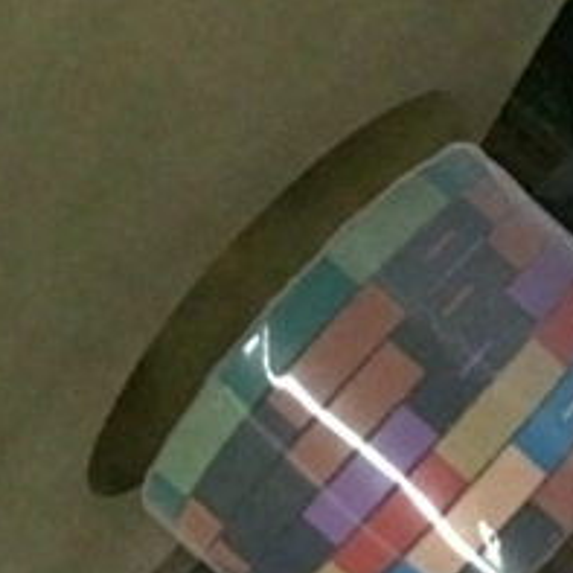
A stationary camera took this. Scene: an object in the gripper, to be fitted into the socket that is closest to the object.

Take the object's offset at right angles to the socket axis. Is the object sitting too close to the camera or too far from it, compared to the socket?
Too far
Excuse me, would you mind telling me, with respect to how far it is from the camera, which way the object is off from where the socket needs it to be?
Too far from the camera
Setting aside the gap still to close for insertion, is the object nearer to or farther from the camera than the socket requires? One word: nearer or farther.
farther
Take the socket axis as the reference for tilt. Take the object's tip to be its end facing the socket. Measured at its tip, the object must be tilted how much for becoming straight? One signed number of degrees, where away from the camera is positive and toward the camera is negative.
+2°
